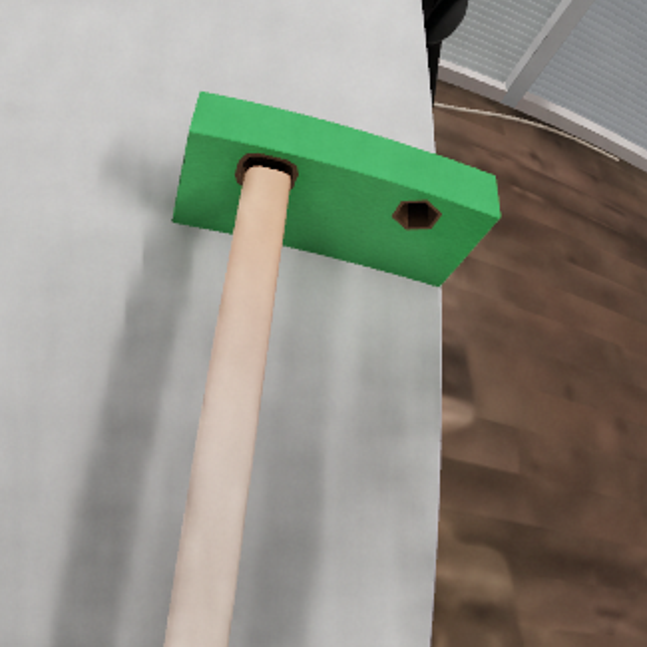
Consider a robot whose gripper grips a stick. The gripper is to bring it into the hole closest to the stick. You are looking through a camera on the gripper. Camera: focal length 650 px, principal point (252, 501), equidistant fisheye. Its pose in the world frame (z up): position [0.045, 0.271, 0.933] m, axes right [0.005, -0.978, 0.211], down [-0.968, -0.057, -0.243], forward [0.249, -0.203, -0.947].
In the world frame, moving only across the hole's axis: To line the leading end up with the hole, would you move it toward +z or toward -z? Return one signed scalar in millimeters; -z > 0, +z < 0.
2.9

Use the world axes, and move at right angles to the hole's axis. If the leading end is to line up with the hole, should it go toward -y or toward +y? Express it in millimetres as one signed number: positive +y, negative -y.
0.1
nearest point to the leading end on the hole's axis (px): (264, 188)

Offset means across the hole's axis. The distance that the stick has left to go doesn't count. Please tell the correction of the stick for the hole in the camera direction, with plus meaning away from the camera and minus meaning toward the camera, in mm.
+2.8 mm

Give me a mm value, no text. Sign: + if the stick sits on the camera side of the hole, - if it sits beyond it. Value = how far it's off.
2.8

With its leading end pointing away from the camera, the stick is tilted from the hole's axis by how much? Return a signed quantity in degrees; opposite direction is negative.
1
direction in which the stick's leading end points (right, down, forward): [0.12, -0.95, 0.29]

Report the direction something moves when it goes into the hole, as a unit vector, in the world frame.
[0.99, -0.11, 0.00]
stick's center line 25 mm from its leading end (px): (256, 244)
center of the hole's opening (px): (266, 174)
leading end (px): (266, 182)

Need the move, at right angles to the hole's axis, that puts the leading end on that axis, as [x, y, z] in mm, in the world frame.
[0.0, 0.1, -2.9]

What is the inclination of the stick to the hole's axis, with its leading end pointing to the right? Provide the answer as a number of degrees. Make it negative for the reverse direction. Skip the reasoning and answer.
1

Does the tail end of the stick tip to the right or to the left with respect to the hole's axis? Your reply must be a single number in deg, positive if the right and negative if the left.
-1
